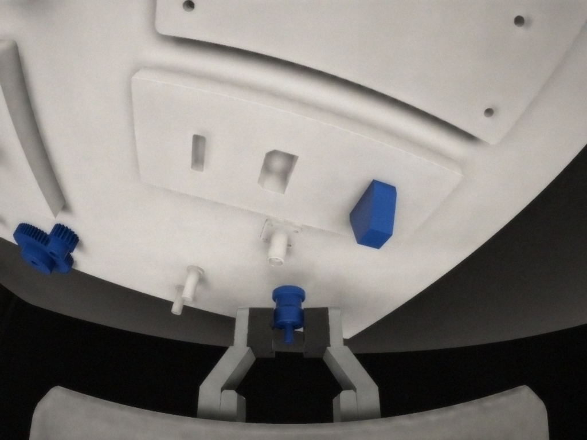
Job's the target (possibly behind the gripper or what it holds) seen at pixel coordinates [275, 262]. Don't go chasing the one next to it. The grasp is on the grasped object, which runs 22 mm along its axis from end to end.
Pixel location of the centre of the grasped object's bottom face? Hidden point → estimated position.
[288, 292]
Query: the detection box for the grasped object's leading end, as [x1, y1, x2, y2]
[272, 284, 305, 298]
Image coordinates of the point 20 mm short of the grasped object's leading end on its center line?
[288, 336]
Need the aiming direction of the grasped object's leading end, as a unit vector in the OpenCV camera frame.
[0.00, -0.78, 0.62]
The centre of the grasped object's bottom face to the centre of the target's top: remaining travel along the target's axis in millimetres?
14 mm
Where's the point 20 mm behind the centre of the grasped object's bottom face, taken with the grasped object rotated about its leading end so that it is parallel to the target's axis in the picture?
[283, 336]
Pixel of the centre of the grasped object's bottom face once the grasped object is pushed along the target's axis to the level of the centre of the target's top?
[292, 264]
